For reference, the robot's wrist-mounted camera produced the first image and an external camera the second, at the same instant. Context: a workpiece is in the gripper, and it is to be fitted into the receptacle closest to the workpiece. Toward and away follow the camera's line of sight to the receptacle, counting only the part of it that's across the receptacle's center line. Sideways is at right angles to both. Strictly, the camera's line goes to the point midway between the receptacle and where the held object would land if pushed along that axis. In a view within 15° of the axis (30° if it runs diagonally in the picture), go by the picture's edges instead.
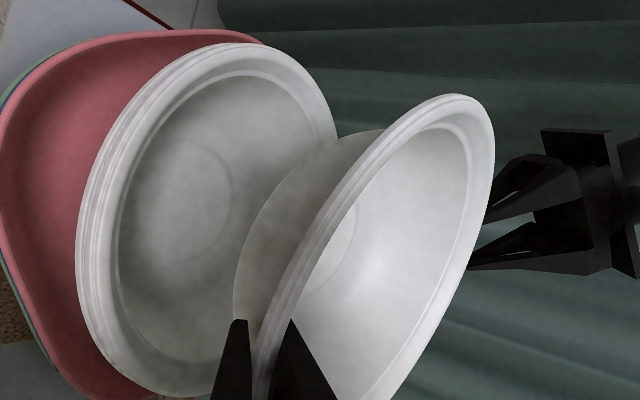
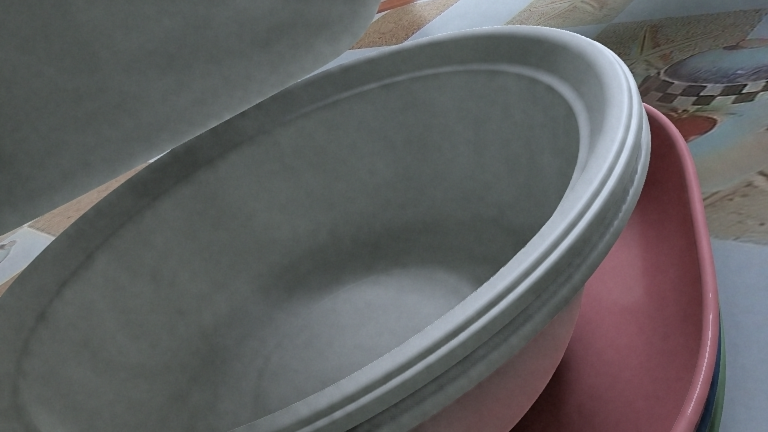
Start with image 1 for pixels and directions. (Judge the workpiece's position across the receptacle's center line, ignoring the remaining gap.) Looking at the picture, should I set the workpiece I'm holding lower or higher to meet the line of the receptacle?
higher
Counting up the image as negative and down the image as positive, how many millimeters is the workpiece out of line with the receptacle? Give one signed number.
+1.3 mm
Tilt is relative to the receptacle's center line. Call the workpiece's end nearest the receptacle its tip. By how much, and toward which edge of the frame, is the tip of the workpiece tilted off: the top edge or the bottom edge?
12.2° toward the top edge
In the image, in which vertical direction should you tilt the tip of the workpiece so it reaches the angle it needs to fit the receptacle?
Down
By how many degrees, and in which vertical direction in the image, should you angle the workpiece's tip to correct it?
12.2° down
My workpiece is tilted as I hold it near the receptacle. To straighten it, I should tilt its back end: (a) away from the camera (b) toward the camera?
a
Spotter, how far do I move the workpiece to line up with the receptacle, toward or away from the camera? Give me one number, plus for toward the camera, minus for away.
+12.4 mm
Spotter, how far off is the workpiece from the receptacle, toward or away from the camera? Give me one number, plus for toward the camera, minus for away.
-12.4 mm
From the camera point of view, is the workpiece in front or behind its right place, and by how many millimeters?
Behind, 12.4 mm
